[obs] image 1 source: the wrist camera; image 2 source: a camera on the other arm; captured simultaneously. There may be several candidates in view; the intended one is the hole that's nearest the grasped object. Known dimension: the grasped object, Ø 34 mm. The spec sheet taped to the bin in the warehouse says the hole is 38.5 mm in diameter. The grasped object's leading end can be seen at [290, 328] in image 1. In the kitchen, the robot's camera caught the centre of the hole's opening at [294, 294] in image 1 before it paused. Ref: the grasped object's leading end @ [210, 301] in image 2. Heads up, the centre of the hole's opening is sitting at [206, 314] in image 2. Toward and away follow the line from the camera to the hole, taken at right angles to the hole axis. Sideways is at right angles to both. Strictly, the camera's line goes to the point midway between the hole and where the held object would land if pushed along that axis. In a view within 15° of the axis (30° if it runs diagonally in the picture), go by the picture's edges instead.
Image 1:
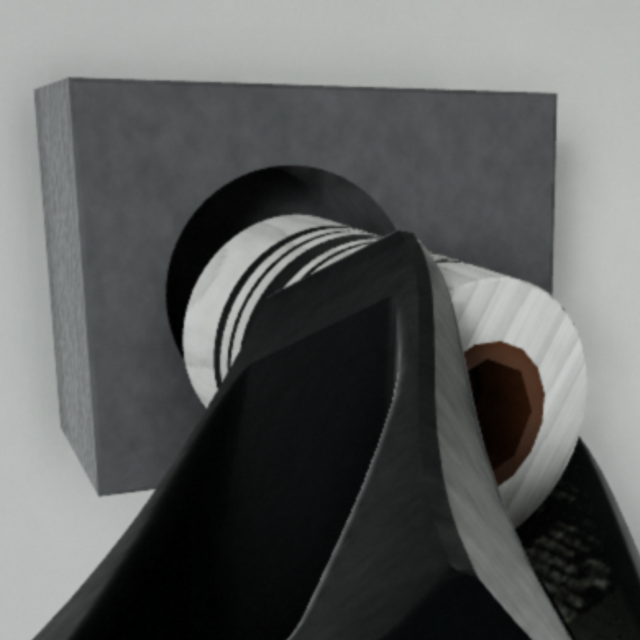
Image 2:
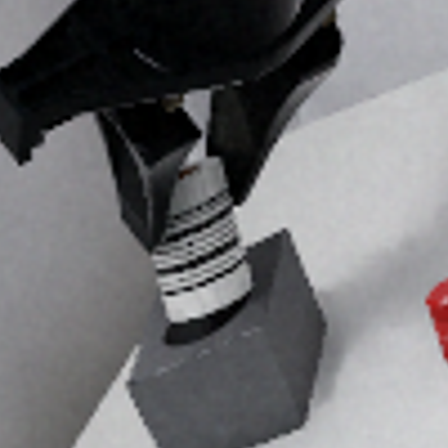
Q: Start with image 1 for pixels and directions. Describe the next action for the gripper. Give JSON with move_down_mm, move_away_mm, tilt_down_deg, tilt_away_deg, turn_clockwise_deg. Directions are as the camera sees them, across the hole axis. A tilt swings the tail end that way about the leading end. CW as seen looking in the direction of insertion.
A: {"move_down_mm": -5.0, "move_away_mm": 0.1, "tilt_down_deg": 0, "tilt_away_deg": -13, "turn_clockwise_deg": 0}
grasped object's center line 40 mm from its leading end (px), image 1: [452, 406]
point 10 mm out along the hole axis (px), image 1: [316, 302]
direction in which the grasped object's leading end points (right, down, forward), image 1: [-0.62, -0.28, 0.74]
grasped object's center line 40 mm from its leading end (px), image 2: [181, 193]
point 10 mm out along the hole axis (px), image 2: [196, 291]
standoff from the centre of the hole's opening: 5 mm
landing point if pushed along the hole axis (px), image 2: [215, 313]
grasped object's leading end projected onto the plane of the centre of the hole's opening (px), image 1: [280, 323]

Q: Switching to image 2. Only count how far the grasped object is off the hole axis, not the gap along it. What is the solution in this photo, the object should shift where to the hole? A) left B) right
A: A

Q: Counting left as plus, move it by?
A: 3 mm

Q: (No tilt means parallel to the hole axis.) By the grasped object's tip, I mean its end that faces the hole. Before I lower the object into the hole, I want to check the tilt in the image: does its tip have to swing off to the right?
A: Yes
